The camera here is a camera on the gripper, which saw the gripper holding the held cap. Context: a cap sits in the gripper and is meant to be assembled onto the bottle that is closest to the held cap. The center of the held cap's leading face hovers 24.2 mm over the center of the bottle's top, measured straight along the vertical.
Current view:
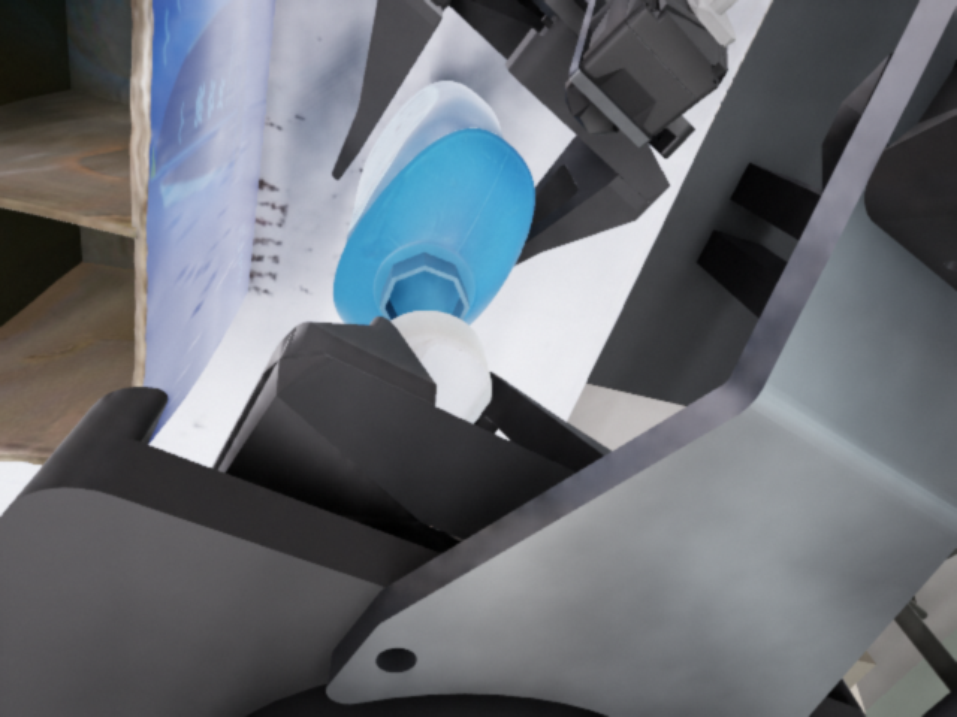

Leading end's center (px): (426, 363)
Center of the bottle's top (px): (425, 307)
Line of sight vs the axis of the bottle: 25.8 degrees
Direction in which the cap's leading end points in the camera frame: [-0.09, -0.50, 0.86]
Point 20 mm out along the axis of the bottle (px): (426, 340)
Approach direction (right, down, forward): [-0.10, -0.51, 0.85]
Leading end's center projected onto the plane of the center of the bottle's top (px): (424, 322)
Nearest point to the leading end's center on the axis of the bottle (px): (427, 347)
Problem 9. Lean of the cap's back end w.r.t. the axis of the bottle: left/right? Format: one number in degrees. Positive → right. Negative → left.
-0.7
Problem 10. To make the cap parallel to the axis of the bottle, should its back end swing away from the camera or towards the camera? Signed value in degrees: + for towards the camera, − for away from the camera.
-0.4
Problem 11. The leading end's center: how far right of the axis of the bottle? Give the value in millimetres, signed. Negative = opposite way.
-0.3
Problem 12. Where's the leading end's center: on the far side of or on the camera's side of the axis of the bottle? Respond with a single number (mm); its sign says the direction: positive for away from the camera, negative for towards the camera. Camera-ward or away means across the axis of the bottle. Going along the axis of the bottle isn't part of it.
4.8
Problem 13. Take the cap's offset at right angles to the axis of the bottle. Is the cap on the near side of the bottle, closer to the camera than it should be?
No
